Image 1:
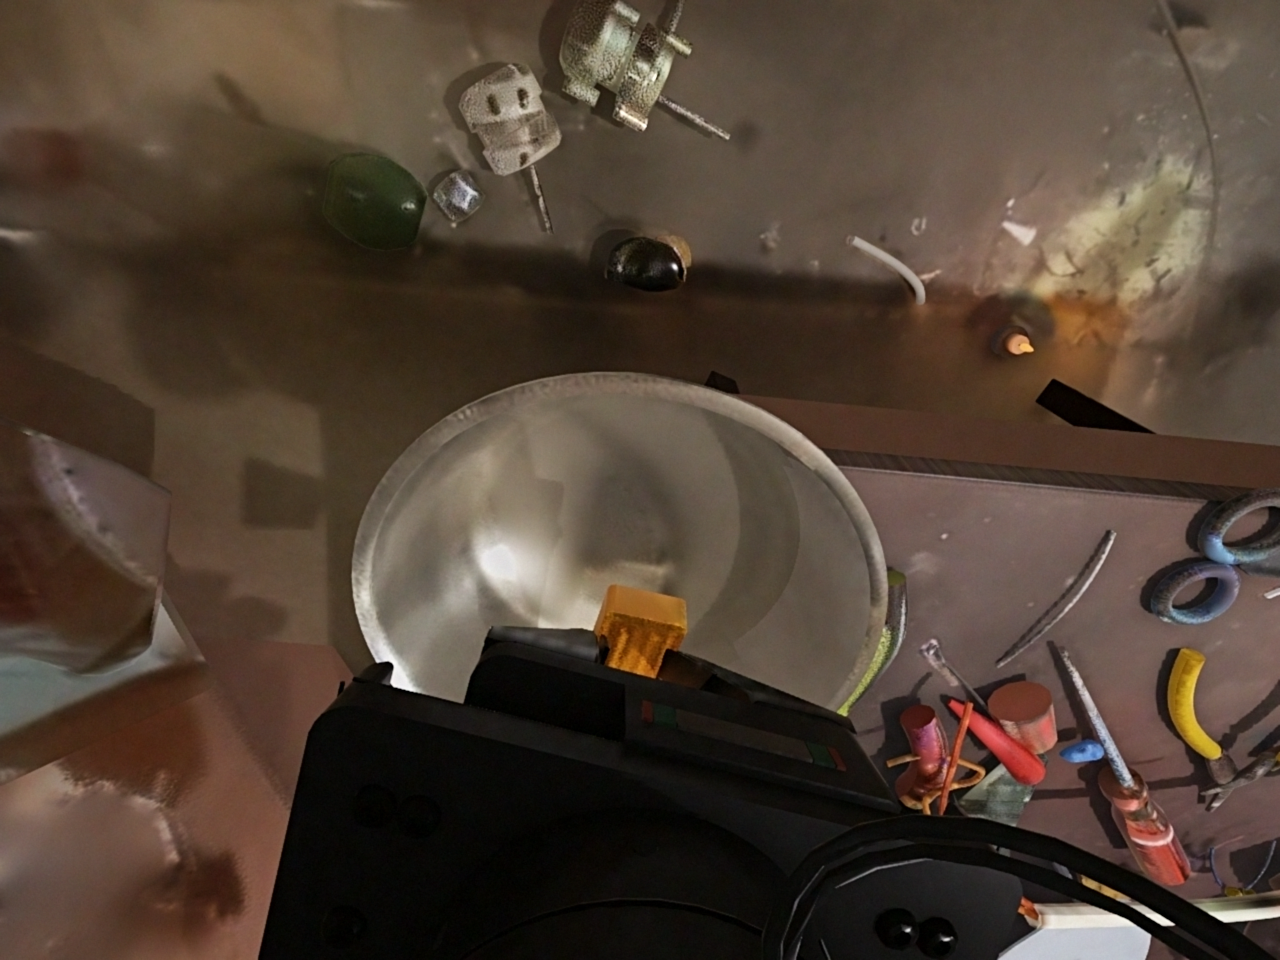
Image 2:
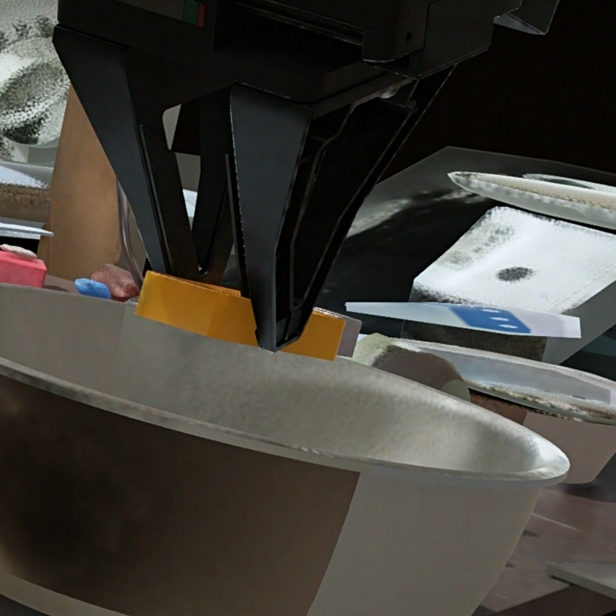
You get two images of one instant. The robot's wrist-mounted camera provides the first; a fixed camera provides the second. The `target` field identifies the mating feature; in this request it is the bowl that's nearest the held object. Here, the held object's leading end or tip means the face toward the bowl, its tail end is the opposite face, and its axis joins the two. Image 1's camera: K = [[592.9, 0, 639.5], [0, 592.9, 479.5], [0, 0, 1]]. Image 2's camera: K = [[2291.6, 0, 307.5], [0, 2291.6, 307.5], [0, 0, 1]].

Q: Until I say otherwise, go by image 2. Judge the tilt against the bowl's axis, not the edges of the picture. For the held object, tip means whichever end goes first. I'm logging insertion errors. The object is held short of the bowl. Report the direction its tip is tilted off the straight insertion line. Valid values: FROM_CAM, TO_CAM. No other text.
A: TO_CAM
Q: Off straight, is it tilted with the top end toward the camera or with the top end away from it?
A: Top away
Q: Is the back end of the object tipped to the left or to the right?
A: right
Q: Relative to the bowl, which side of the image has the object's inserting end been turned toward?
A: Left
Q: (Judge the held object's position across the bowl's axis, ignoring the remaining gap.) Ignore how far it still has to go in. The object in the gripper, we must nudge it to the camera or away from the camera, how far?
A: To the camera, 15.4 mm.
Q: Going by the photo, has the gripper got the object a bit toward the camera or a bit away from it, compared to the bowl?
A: A bit away from the camera, 15.4 mm.
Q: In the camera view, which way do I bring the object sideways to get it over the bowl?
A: To the left
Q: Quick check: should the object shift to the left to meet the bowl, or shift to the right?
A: It should shift to the left.
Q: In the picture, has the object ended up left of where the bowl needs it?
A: No
